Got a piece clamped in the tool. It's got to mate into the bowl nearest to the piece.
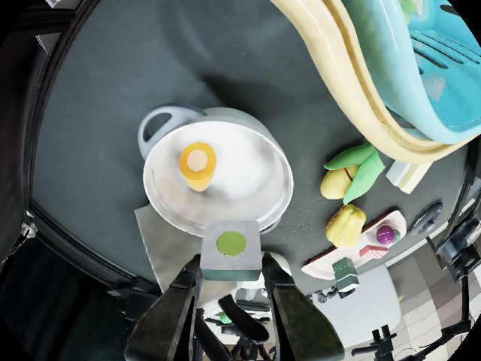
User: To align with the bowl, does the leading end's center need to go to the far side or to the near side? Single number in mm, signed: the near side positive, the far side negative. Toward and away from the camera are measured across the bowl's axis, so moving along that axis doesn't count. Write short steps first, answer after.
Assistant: Leading end at (232, 228), bowl at (216, 195)
Gap along the axis ≈ 20.2 mm
Pushed straight in, it lands at (232, 208)
Its miss has a component of 12.1 px to the far side
Scale that way ≈ 0.91 px/mm
Offset = 12.1 / 0.91 = 13.3 mm
So: 13.3
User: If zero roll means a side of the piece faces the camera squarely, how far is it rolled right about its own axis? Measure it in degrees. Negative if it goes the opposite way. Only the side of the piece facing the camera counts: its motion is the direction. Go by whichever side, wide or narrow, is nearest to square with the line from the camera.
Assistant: -1
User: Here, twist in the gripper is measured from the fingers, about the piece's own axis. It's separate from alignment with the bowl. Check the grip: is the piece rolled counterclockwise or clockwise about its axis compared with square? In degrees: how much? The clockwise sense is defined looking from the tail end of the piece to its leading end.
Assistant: 0°
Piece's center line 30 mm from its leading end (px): (231, 266)
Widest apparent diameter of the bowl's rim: 147 px
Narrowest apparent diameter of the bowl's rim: 113 px
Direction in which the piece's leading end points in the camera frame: [-0.01, -0.65, 0.76]
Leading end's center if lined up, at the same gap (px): (214, 215)
